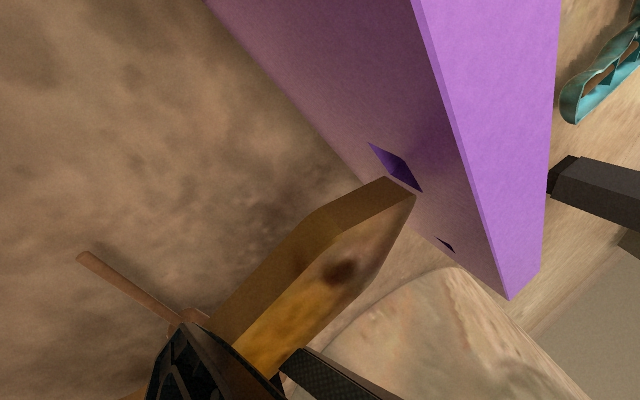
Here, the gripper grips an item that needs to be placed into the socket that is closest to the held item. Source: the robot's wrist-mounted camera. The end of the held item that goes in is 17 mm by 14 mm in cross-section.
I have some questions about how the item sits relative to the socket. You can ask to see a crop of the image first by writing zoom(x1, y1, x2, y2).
zoom(240, 90, 490, 340)
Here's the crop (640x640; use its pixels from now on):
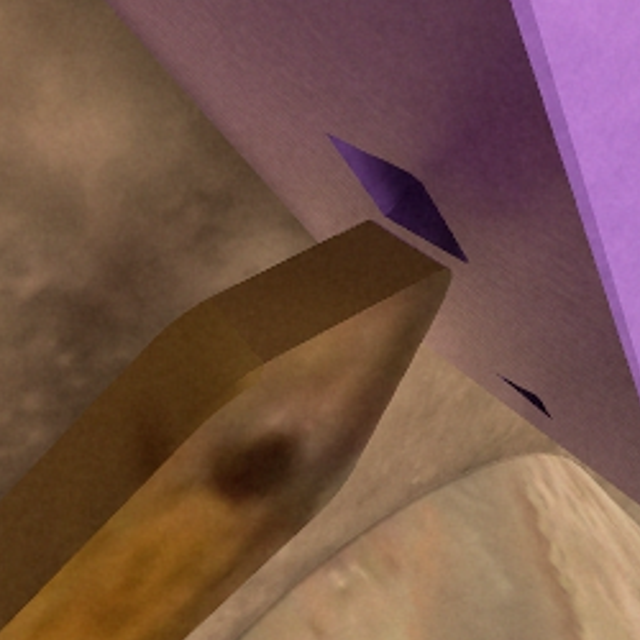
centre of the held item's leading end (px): [413, 245]
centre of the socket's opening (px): [398, 200]
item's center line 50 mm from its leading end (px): [126, 540]
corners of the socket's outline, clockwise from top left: [325, 132], [418, 176], [472, 266], [384, 216]
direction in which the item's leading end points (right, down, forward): [0.68, -0.73, -0.08]
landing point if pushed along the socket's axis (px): [433, 224]
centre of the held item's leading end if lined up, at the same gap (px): [379, 221]
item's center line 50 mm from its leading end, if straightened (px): [130, 552]

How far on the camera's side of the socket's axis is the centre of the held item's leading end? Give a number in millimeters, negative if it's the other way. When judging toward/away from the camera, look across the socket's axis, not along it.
2

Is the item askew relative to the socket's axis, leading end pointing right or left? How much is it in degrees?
right, 1.5°
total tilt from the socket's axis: 2.2°
